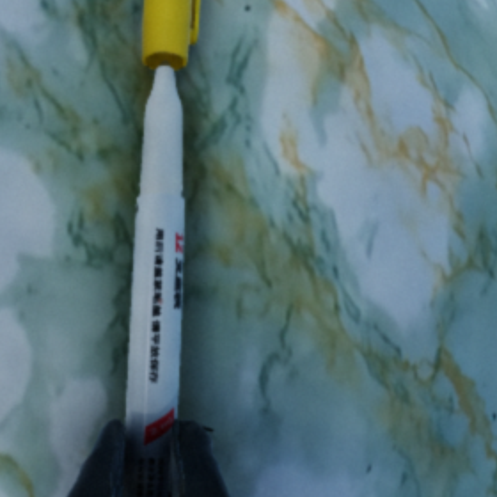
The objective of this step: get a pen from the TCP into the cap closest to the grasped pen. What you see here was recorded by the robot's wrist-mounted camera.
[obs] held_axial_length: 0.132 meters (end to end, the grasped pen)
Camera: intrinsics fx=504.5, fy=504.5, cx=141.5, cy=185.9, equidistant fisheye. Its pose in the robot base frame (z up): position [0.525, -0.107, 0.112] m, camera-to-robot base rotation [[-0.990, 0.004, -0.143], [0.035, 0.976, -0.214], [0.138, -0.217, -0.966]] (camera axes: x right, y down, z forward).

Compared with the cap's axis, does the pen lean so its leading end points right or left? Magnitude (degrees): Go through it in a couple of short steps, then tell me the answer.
Leading end at (165, 60)
50 mm back along its center line: (157, 281)
If it were straight, that would be at (152, 282)
The difference has a component of 4.4 px right
At about 4.89 px/mm, that's 4.4 / 4.89 = 0.9 mm
Its tail end leans asin(0.9 / 50) = 1° that way, so its leading end points left
Final answer: Left, 1°

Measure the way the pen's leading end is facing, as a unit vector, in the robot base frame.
[-0.08, -1.00, -0.03]

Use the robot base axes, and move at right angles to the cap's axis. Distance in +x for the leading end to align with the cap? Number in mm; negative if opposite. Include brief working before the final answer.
Move right ≈ -0.1 mm, along [-0.98, 0.10, 0.16]
Move away from the camera ≈ 2.0 mm, along [-0.16, 0.01, -0.99]
x: -0.1 × -0.98 + 2.0 × -0.16 = -0.2 mm
Final answer: -0.2

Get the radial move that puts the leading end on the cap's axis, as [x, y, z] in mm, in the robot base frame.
[-0.2, 0.0, -2.0]

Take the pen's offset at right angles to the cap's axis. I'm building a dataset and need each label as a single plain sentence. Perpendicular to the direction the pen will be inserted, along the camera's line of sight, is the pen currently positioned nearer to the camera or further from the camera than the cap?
It is positioned nearer to the camera.

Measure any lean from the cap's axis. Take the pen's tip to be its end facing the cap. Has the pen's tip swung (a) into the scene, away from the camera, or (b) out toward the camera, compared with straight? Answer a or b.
a

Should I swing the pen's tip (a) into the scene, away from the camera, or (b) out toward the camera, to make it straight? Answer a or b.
b

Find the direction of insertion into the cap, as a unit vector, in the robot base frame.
[-0.10, -1.00, 0.01]

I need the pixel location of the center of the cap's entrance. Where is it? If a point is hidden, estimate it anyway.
(164, 62)

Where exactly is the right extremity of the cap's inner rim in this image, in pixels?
(184, 63)

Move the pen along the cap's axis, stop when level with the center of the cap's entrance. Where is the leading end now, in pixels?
(165, 58)
